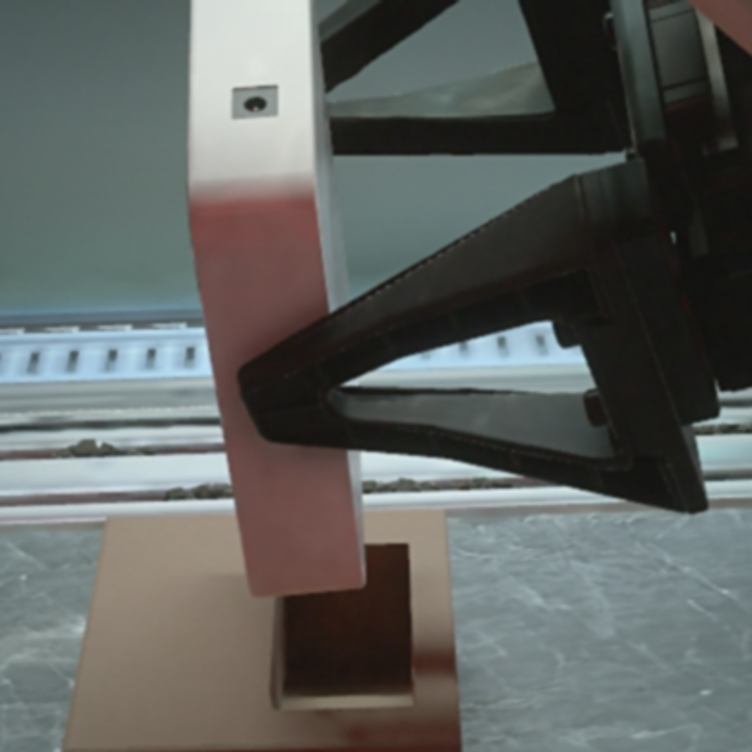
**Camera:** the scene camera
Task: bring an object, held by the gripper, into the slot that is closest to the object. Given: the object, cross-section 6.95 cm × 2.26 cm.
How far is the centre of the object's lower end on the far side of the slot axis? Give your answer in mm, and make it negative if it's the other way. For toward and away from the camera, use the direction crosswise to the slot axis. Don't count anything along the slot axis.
+13.3
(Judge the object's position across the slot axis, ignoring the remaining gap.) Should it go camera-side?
Yes.
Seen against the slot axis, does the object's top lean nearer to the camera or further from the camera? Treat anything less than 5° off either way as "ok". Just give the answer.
Nearer
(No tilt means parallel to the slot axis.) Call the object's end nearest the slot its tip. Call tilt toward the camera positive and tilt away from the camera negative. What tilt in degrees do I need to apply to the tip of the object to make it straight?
+23°
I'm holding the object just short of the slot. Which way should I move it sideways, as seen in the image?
Right.
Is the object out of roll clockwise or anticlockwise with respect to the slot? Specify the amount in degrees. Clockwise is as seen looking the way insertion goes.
0°
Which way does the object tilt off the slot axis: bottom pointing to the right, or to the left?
Right
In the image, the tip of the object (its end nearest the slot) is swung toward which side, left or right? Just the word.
right
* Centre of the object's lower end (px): [307, 484]
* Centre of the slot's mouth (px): [342, 621]
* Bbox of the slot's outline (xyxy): [268, 542, 415, 710]
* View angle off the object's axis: 44°
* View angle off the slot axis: 64°
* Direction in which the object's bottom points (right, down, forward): [0.09, 0.70, 0.71]
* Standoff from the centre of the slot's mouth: 24.3 mm
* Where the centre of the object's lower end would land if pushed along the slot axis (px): [311, 594]
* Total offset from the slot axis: 14.6 mm
